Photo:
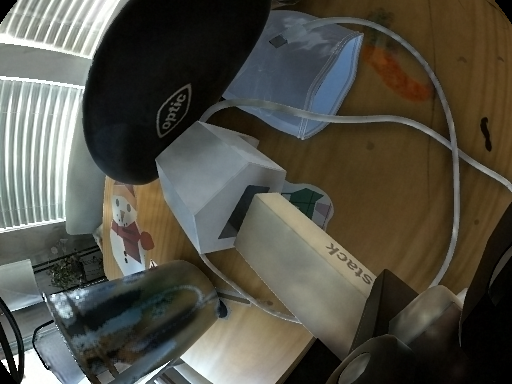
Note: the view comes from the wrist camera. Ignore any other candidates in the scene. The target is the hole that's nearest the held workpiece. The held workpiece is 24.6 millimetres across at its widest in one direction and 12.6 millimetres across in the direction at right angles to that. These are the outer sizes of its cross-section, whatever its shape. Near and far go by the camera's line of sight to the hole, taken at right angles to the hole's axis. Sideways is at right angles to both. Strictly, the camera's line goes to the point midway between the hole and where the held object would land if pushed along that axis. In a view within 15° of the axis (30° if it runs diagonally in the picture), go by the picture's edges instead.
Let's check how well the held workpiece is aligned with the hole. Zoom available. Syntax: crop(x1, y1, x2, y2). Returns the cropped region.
crop(190, 140, 410, 360)
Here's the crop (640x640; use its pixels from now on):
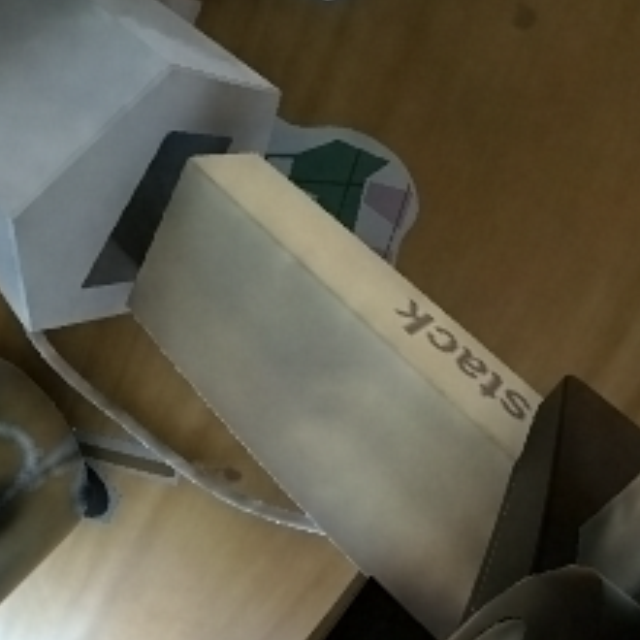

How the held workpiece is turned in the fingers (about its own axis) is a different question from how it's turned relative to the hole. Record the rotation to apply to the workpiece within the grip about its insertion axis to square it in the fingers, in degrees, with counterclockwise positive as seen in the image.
-7°

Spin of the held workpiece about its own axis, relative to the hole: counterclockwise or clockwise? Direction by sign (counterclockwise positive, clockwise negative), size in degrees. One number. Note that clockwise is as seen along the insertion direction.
8

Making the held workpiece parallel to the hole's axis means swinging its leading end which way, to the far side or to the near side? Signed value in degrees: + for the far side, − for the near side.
-5

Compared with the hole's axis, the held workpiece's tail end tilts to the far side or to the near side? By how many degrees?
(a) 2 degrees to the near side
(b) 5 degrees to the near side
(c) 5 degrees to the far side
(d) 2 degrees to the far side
b

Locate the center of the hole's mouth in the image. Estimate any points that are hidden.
(157, 213)

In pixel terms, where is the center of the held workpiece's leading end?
(188, 229)

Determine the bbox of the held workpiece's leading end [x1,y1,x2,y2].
[122, 150, 256, 304]

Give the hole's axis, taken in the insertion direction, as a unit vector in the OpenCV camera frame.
[-0.63, -0.58, 0.52]

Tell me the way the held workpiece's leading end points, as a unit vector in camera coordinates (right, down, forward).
[-0.60, -0.54, 0.59]

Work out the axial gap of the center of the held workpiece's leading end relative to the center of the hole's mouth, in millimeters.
4.9 mm

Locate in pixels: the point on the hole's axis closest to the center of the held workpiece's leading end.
(179, 237)

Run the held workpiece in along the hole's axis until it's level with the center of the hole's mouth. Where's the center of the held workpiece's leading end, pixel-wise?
(165, 207)
